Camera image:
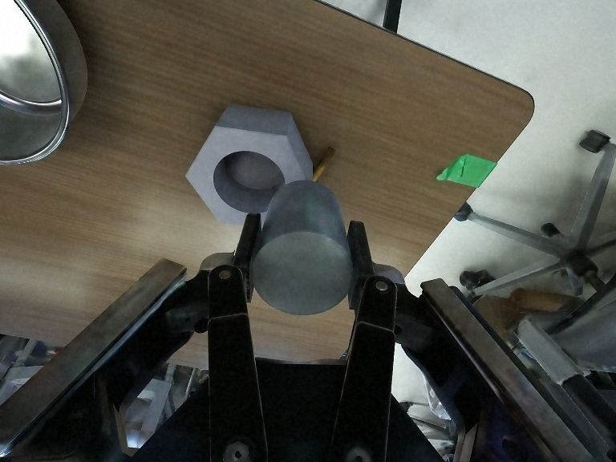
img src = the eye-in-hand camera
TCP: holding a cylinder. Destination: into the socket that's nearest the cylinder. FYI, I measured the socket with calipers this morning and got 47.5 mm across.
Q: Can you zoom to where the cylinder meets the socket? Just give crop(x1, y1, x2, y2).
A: crop(140, 80, 470, 410)
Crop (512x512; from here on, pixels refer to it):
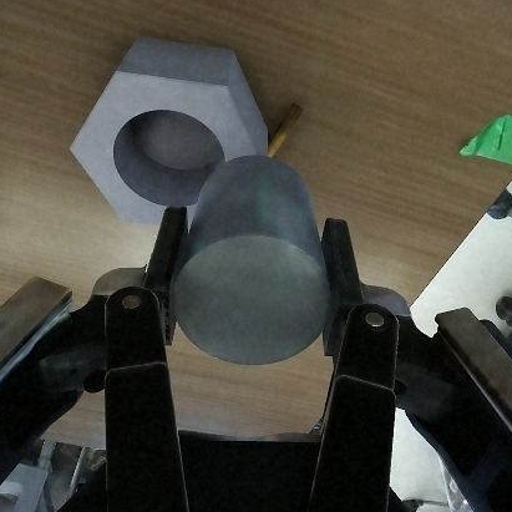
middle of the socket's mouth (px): (169, 161)
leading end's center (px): (255, 208)
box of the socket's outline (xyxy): [113, 110, 225, 206]
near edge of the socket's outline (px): (174, 110)
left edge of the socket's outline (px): (113, 151)
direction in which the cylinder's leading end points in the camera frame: [0.00, -0.47, 0.88]
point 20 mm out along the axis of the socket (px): (161, 188)
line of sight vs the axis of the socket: 33°
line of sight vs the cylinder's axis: 25°
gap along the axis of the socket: 29.2 mm
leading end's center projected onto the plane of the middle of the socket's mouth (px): (256, 168)
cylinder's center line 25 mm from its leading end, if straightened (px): (253, 252)
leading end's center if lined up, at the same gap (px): (157, 201)

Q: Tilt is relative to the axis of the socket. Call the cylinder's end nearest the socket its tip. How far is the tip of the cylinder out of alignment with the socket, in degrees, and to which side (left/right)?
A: 2 degrees, right

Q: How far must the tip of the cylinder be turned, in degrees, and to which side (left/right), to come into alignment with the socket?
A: 2 degrees, left

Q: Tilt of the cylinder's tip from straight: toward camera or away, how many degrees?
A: Away, 11°

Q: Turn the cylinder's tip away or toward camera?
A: toward
